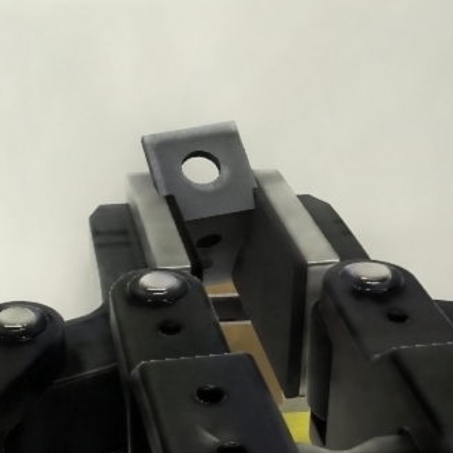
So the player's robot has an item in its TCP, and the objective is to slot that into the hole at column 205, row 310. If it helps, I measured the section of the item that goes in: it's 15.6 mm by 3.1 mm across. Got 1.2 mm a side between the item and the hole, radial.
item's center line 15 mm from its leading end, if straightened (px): (201, 250)
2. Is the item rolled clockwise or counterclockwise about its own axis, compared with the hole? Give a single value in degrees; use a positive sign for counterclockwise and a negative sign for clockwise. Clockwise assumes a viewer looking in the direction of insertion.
9
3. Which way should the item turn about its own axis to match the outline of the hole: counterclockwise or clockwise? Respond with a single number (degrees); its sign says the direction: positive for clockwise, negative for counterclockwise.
9
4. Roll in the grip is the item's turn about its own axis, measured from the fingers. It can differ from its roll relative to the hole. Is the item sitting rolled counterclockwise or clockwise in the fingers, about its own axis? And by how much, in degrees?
8° counterclockwise
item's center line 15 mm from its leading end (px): (204, 241)
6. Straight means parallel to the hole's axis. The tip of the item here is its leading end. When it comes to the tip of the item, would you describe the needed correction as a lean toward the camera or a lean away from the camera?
Away
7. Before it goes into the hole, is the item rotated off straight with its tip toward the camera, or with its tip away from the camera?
It's rotated with its tip toward the camera.
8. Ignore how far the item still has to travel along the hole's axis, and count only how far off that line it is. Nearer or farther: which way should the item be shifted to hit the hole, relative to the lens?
Farther
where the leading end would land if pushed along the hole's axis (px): (178, 330)
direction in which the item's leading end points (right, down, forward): [-0.01, 0.48, 0.88]
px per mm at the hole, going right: 4.9
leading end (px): (192, 281)
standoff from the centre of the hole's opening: 29.7 mm
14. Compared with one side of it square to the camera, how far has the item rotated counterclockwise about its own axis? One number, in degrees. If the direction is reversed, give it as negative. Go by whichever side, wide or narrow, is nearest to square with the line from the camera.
30
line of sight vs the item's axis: 27°
